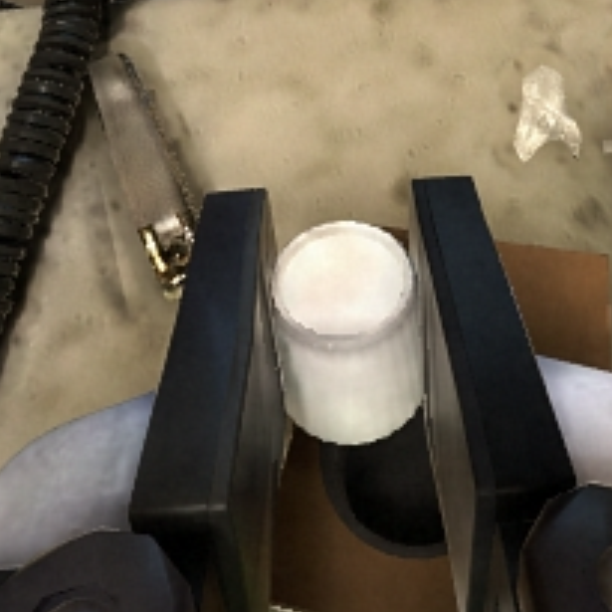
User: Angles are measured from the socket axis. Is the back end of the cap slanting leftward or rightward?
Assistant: It slants rightward.

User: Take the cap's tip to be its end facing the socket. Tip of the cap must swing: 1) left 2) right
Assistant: 2

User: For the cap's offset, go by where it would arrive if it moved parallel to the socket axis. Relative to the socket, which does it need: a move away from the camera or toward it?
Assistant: toward

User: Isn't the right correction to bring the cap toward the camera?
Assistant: Yes

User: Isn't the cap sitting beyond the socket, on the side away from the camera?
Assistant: Yes

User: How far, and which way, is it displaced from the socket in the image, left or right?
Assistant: 4 mm left

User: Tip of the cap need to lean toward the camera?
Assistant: No

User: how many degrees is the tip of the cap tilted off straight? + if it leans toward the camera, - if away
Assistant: +4.9°
